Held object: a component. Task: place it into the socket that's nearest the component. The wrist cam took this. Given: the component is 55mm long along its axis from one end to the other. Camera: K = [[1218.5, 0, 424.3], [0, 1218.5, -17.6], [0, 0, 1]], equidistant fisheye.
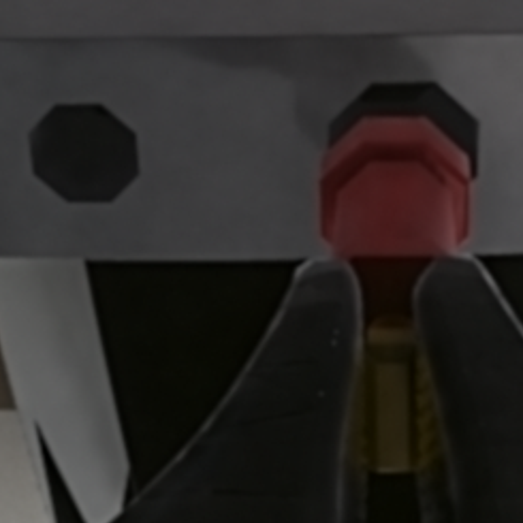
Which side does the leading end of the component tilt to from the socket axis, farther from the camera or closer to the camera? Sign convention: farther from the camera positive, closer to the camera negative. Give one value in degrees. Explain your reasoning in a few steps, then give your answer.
If it were straight, the component would be seen about 29° from end-on
It's seen about 24° from end-on
Its rear end leans 29 - 24 = 5° closer to the camera, so its leading end points farther from the camera
=> 5
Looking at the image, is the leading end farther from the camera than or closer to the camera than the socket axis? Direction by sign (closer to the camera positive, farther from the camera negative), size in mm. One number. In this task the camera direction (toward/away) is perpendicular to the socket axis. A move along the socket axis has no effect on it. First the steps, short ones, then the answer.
Leading end at (395, 181), socket at (403, 151)
Gap along the axis ≈ 12.6 mm
Pushed straight in, it lands at (390, 138)
Its miss has a component of 13.7 px closer to the camera
Scale that way ≈ 6.25 px/mm
Offset = 13.7 / 6.25 = 2.2 mm
=> 2.2
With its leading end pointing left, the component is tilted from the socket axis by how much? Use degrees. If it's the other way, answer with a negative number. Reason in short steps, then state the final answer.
Leading end at (395, 181)
50 mm back along its center line: (392, 390)
If it were straight, that would be at (423, 424)
The difference has a component of 25.9 px left
At about 10.43 px/mm, that's 25.9 / 10.43 = 2.5 mm
Its rear end leans asin(2.5 / 50) = 3° that way, so its leading end points right
=> -3
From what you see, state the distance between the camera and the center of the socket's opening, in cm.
17.4 cm
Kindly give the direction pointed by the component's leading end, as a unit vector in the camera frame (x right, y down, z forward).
[-0.02, -0.25, 0.97]
